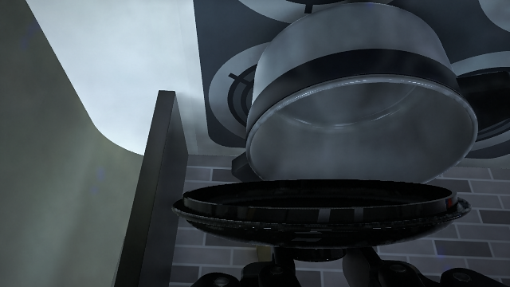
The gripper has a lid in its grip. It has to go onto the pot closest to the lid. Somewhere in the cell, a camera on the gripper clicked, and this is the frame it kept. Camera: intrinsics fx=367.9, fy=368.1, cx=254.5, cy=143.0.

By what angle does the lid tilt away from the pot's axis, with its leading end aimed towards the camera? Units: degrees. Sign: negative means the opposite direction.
+32

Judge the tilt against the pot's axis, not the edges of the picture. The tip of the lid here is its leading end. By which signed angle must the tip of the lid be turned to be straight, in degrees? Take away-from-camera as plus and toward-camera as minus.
+32°

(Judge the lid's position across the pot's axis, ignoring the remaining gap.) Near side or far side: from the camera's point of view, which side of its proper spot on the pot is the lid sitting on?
Near side

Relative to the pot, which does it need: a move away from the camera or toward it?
away

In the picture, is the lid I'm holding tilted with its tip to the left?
No
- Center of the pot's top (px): (355, 155)
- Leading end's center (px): (312, 189)
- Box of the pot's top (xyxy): [246, 79, 479, 200]
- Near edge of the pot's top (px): (353, 81)
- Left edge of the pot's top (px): (248, 165)
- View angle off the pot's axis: 60°
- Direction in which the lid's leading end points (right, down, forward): [-0.03, -1.00, 0.02]
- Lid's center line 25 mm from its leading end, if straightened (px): (315, 243)
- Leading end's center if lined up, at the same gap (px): (363, 212)
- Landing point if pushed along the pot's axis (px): (308, 128)
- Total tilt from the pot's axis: 32°
